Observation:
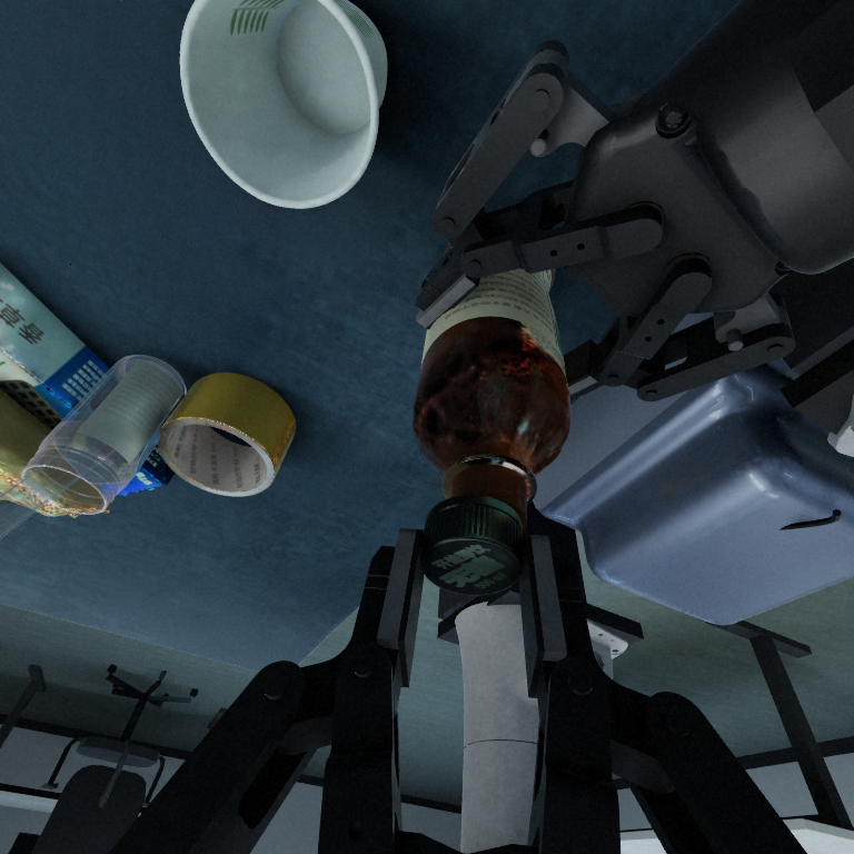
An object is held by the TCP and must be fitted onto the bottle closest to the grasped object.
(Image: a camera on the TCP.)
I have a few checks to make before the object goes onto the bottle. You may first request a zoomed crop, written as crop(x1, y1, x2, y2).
crop(340, 430, 530, 620)
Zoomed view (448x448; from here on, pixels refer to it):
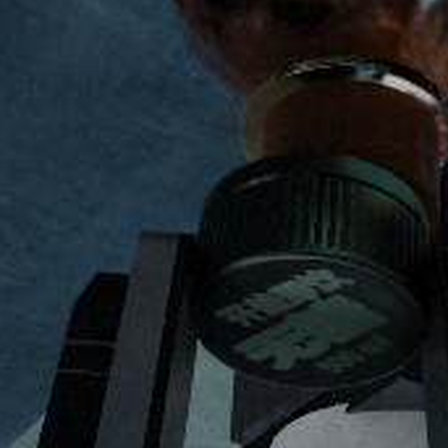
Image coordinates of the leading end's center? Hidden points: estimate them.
[313, 227]
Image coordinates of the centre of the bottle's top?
[347, 217]
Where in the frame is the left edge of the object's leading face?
[200, 223]
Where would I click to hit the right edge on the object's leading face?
[428, 230]
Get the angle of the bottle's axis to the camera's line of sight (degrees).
55.1°
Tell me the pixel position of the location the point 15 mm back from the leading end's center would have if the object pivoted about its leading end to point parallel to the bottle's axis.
[310, 327]
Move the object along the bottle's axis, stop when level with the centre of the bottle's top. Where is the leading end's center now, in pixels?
[313, 207]
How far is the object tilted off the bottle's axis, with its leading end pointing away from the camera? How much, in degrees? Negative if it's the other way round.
4.0
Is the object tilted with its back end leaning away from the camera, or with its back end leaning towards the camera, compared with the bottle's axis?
towards
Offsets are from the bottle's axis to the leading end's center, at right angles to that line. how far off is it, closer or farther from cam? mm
closer, 2.1 mm
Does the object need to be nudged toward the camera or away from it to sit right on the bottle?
Away from it
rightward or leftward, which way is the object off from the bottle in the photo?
leftward
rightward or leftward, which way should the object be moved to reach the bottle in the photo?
rightward
